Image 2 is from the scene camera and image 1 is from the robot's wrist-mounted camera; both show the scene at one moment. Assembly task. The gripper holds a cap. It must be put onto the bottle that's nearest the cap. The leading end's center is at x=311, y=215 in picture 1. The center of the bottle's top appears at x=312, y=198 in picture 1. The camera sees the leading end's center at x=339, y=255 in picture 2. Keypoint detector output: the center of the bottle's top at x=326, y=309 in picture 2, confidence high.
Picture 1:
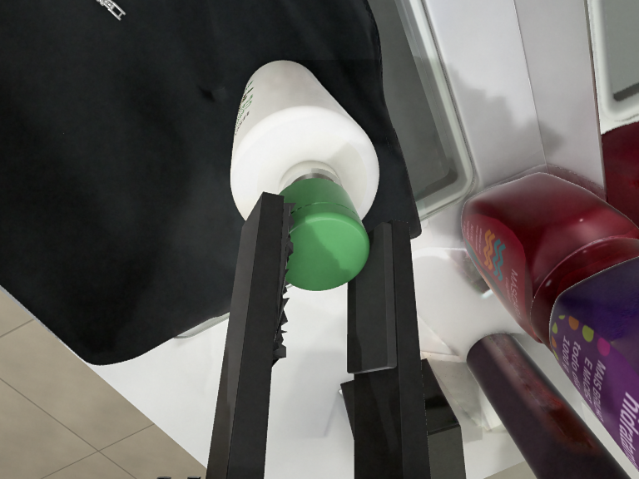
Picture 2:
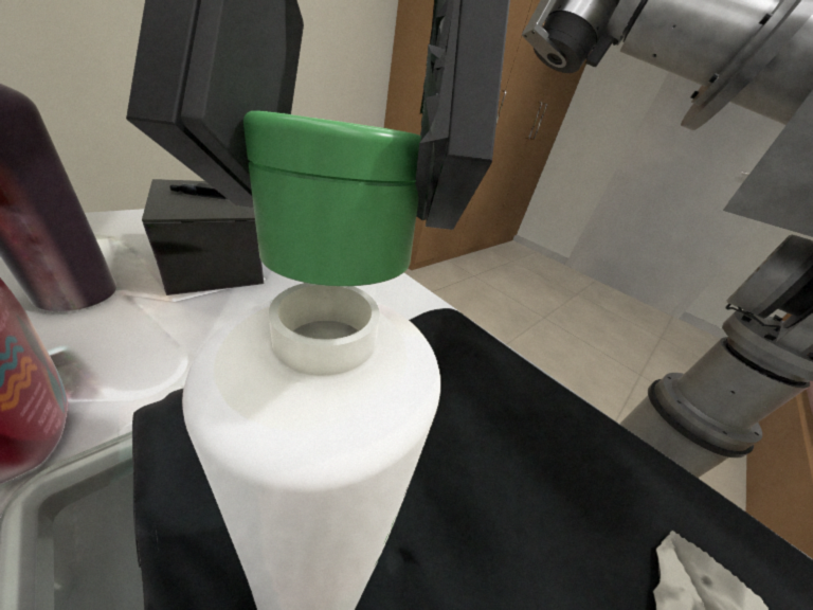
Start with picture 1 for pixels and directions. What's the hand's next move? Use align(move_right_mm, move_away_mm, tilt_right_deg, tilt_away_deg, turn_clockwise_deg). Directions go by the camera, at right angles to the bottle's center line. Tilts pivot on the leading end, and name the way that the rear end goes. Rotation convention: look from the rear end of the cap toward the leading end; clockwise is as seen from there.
align(2.5, -0.2, 1, -7, 0)
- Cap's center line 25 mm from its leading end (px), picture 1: x=323, y=255
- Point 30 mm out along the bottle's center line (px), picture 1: x=324, y=232
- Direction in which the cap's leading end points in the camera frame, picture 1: [-0.17, -0.57, 0.80]
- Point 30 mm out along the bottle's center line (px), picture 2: x=330, y=182
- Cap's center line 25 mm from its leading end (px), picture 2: x=340, y=126
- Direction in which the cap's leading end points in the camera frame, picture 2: [-0.12, 0.87, 0.48]
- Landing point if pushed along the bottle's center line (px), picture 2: x=336, y=306
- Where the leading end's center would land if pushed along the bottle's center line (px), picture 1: x=307, y=201
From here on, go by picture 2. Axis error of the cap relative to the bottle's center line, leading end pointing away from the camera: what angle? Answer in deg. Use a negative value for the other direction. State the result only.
-6.7
